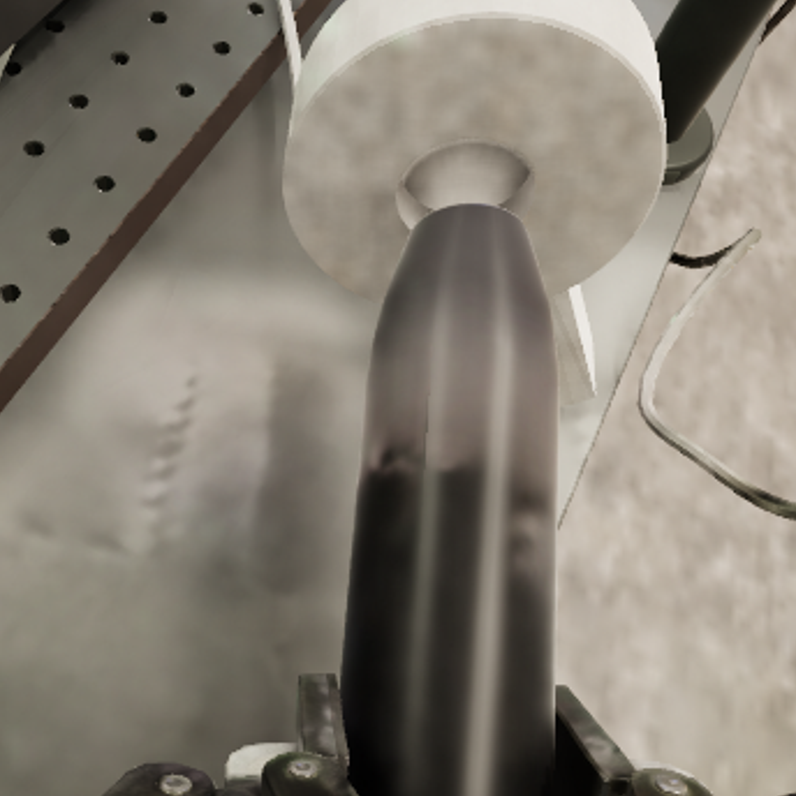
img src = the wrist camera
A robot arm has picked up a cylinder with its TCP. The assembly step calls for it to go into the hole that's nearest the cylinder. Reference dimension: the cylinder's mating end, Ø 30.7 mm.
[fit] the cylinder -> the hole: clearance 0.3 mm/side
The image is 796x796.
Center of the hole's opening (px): [464, 196]
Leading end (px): [467, 234]
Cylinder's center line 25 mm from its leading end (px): [461, 338]
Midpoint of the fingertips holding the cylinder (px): [424, 722]
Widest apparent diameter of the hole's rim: 140 px
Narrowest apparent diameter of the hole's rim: 106 px
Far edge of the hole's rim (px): [463, 247]
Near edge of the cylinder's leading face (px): [468, 197]
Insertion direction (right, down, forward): [0.11, -0.90, 0.43]
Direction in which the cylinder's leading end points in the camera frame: [0.10, -0.96, 0.25]
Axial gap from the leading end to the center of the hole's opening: 17 mm
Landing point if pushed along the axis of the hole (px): [468, 179]

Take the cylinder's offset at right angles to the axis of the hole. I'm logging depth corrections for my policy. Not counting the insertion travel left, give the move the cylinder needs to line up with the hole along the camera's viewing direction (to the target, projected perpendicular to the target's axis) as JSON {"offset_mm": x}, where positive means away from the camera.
{"offset_mm": 5}

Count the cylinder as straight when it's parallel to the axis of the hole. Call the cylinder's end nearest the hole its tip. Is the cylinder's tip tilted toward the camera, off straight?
Yes.

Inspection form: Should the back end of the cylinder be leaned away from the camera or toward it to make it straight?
The back end should be leaned 10° toward the camera.

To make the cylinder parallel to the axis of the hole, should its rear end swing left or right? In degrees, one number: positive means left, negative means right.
-1

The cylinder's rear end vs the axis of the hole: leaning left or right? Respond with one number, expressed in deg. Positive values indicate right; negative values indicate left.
-1
